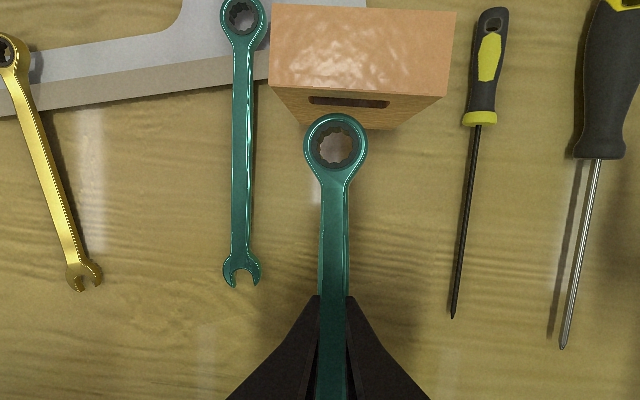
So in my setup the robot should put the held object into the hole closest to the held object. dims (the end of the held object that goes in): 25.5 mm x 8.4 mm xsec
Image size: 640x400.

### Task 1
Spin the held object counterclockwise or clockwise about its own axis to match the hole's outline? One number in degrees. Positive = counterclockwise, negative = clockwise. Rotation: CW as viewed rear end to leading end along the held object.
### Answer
-7
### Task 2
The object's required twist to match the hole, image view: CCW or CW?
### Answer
CW
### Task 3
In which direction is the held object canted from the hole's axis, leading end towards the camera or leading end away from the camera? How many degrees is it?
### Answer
8 degrees away
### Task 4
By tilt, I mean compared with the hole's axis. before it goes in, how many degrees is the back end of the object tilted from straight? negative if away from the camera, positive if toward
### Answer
+8°
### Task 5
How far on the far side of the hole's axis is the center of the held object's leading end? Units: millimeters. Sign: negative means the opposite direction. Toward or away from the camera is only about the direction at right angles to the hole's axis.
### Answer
+3
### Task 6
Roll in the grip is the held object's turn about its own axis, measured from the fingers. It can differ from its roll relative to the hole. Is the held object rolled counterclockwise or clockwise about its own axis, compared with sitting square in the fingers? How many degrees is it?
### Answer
6 degrees counterclockwise
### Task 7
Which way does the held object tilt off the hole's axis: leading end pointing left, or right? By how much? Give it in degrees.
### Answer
4 degrees left
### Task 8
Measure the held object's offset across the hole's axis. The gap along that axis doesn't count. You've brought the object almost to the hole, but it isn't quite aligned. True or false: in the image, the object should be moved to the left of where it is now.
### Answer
False
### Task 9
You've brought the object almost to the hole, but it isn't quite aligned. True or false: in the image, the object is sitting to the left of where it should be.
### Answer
True
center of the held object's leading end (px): (336, 114)
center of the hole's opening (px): (348, 102)
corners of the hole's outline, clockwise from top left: (306, 95), (392, 101), (385, 108), (310, 104)
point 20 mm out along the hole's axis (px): (343, 156)
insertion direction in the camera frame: [0.07, -0.99, -0.12]
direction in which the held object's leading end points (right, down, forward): [0.02, -1.00, 0.02]
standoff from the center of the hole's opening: 4 mm
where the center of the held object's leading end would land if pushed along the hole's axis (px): (337, 104)
